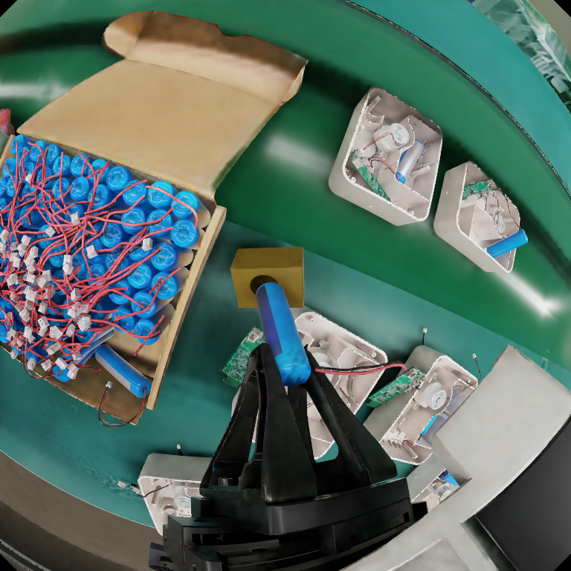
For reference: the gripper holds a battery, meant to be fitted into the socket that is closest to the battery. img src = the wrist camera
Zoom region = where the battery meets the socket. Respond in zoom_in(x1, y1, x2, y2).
zoom_in(160, 250, 320, 410)
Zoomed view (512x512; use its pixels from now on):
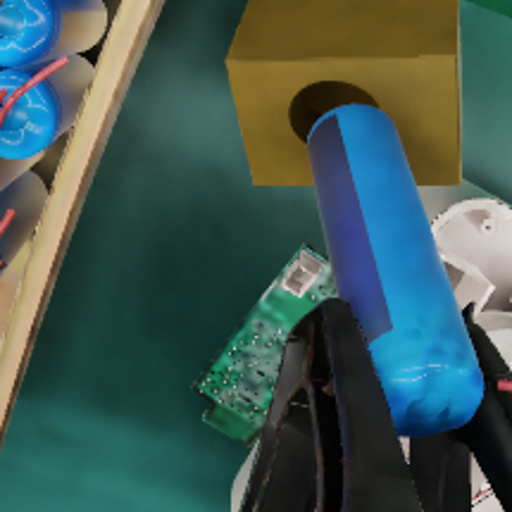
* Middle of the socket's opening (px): (335, 118)
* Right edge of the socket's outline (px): (382, 127)
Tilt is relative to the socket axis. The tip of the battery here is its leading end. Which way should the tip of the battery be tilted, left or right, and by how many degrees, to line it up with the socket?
Right, 15 degrees
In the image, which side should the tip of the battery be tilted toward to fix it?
Right
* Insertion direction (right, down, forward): [0.06, -0.62, 0.78]
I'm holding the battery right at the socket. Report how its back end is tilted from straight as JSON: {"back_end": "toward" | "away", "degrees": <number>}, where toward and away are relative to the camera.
{"back_end": "toward", "degrees": 6}
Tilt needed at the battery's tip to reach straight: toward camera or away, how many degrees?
Toward, 6°
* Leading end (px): (351, 139)
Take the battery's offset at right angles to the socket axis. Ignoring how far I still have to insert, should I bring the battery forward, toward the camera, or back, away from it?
I should bring it forward.
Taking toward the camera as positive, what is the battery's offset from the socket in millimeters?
-2.1 mm
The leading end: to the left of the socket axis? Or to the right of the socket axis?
Right
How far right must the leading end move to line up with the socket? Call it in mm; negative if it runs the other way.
-3.9
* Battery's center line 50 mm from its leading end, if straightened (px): (318, 342)
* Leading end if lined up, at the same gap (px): (333, 128)
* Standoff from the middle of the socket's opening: 2.9 mm
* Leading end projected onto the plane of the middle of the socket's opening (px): (353, 130)
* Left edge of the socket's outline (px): (288, 110)
